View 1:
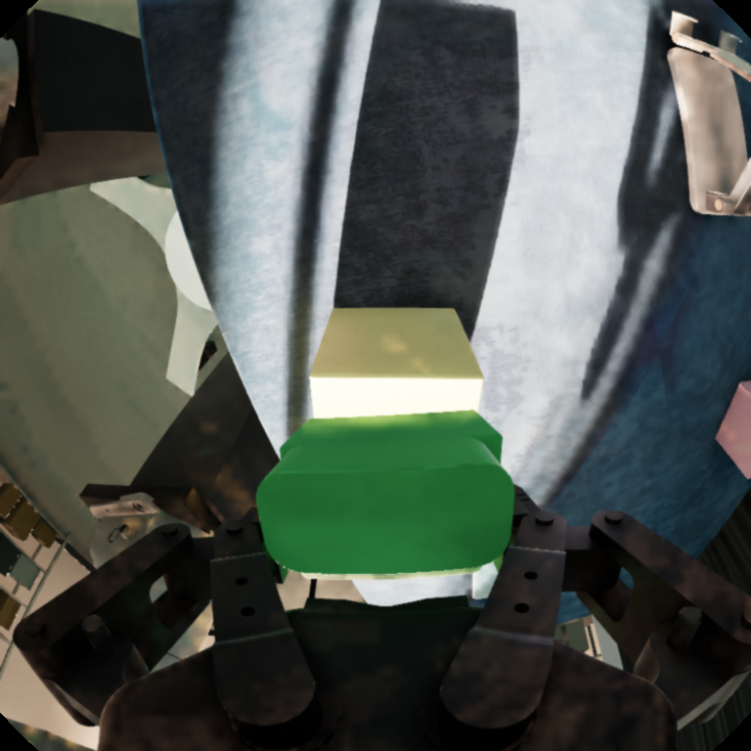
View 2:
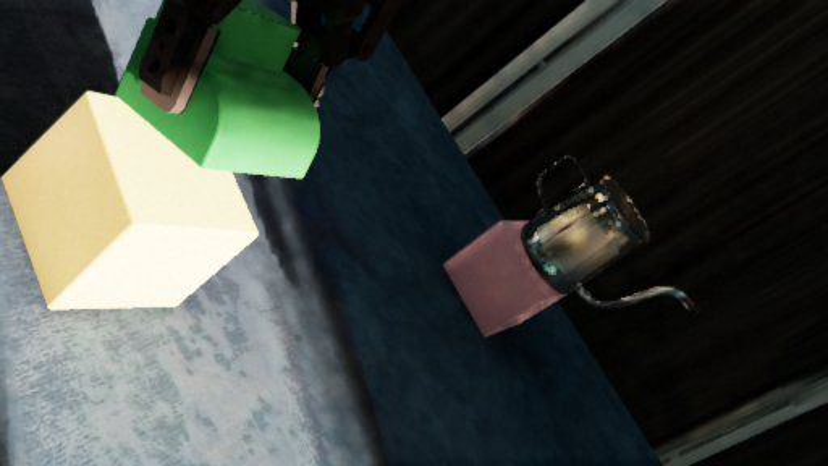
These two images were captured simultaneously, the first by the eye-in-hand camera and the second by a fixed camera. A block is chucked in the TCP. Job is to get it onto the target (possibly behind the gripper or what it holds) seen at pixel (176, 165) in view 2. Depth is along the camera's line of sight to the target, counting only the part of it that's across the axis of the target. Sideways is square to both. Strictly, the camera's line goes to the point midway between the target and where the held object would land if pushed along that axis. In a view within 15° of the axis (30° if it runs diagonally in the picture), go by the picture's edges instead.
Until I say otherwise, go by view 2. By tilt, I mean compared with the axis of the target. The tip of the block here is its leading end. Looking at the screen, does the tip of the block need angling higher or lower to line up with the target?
Higher

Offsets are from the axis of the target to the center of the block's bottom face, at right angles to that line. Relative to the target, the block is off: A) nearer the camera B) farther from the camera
A

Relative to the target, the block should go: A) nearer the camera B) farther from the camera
B

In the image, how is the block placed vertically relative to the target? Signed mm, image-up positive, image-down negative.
-2.3 mm

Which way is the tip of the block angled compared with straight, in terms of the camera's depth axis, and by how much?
Toward the camera, 15.9°

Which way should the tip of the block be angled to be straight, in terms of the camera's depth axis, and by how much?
Away from the camera, 15.9°
